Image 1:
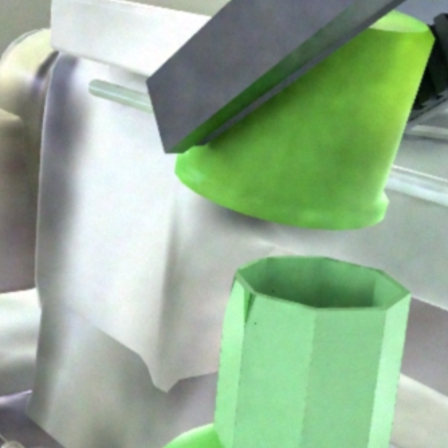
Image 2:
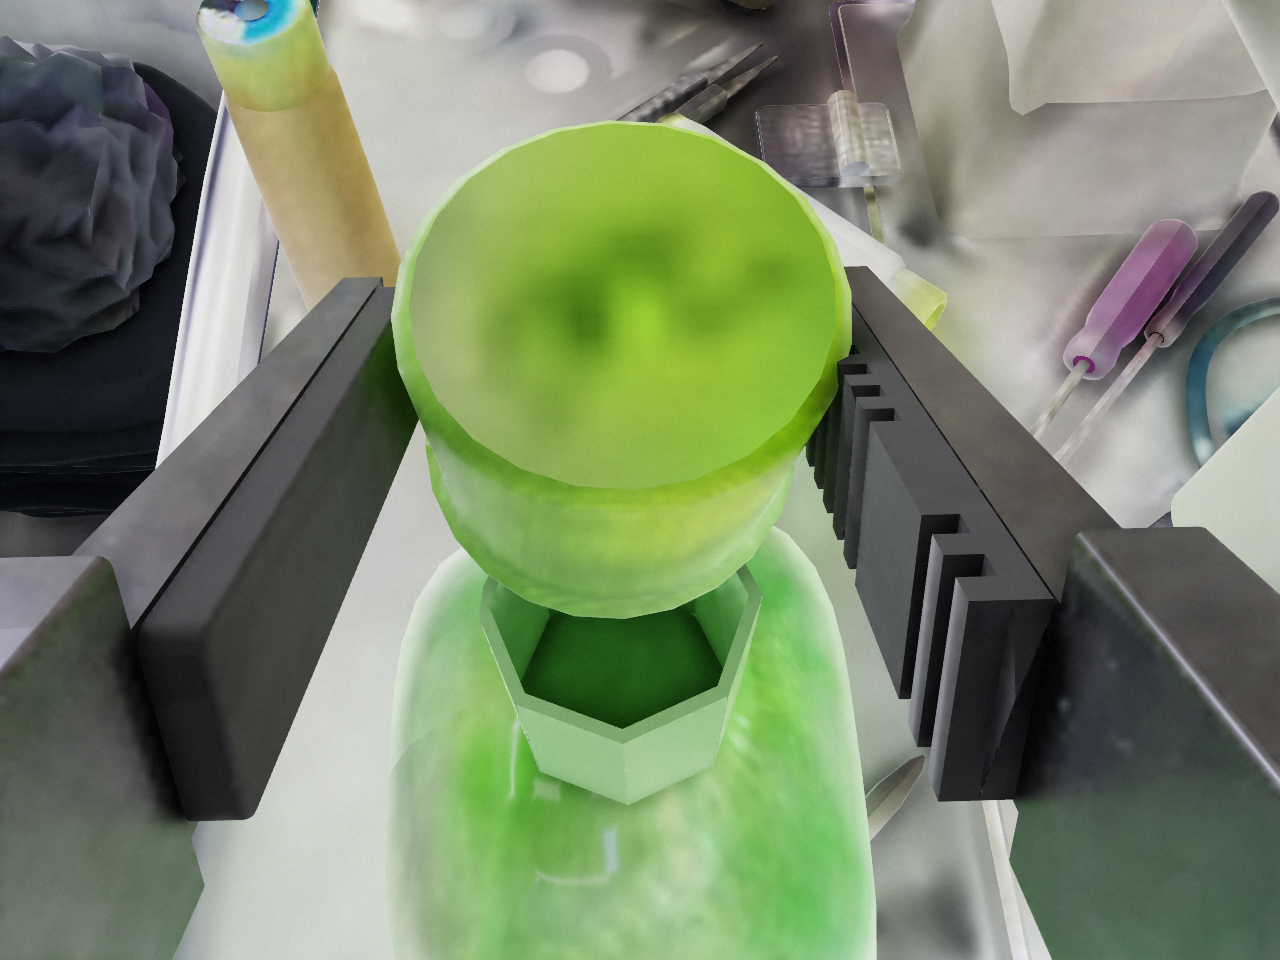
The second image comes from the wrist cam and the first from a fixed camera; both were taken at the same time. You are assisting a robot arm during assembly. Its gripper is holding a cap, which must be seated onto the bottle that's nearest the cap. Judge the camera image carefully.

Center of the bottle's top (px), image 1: (319, 280)
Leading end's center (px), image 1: (280, 192)
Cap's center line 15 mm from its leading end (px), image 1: (298, 109)
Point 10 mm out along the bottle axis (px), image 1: (327, 222)
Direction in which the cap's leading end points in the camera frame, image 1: [-0.22, 0.91, 0.36]
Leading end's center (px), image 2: (610, 444)
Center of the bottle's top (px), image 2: (619, 599)
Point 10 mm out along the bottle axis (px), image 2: (617, 560)
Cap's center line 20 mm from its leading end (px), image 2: (604, 354)
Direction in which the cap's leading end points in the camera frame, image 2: [0.00, 0.35, 0.94]
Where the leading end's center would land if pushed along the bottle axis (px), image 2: (613, 499)
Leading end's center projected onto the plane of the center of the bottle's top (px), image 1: (272, 260)

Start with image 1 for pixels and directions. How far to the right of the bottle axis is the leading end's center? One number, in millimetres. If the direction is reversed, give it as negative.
-9

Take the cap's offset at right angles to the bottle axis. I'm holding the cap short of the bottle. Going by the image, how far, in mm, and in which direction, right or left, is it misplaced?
9 mm, left

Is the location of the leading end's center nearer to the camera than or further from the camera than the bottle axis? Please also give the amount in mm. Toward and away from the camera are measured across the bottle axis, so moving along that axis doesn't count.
9 mm further

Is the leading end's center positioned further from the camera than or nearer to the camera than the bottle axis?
Further

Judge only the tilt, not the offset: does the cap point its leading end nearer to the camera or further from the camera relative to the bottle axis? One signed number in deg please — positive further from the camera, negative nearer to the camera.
6.5

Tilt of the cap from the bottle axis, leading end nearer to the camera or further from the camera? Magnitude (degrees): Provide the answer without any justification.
6.5° further

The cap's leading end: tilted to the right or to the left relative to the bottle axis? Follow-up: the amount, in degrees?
5.7° left

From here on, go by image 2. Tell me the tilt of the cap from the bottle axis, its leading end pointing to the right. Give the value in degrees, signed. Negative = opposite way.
0.5

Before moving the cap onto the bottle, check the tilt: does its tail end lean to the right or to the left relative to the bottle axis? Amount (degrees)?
0.5° left
